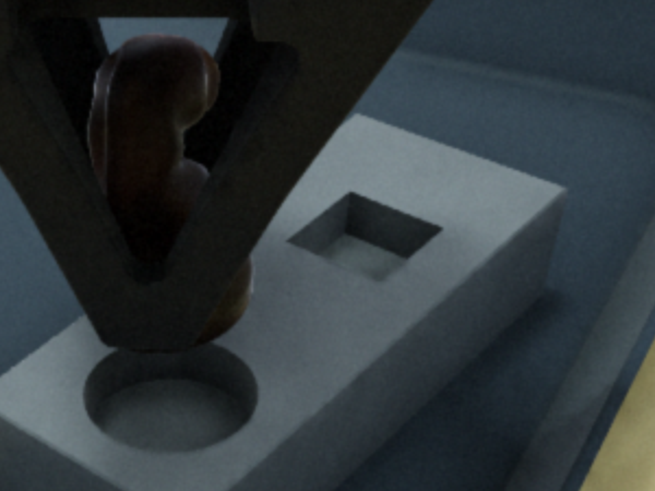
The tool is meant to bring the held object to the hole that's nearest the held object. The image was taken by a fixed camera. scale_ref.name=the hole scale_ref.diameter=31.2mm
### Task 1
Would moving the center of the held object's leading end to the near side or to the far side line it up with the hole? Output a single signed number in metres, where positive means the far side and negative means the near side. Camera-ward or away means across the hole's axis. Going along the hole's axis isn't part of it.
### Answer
-0.0029

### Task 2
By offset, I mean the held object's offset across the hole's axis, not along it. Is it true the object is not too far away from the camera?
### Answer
No

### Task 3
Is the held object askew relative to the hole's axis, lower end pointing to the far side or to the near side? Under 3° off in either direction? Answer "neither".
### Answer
far side

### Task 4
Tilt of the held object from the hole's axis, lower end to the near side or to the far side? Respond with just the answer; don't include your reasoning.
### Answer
far side

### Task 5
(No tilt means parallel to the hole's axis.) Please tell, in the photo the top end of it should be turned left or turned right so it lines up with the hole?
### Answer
right

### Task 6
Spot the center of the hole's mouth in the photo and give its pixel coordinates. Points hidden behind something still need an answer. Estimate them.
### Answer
[170, 392]

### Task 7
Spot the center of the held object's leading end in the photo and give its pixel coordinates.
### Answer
[169, 298]

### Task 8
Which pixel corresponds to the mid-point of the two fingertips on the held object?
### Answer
[151, 292]

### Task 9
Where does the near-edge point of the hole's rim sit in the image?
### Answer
[170, 452]

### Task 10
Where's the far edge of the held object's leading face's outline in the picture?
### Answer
[169, 244]

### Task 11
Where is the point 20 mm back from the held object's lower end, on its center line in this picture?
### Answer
[155, 205]

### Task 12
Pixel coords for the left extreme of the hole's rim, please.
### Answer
[83, 393]

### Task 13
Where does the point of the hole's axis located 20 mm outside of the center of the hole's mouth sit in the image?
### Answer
[170, 303]

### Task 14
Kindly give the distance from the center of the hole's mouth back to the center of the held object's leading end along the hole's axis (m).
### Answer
0.0188 m

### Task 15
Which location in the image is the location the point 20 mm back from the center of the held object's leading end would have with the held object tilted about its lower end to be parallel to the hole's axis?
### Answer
[169, 197]

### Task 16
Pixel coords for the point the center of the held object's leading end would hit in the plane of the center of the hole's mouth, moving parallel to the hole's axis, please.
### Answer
[169, 381]
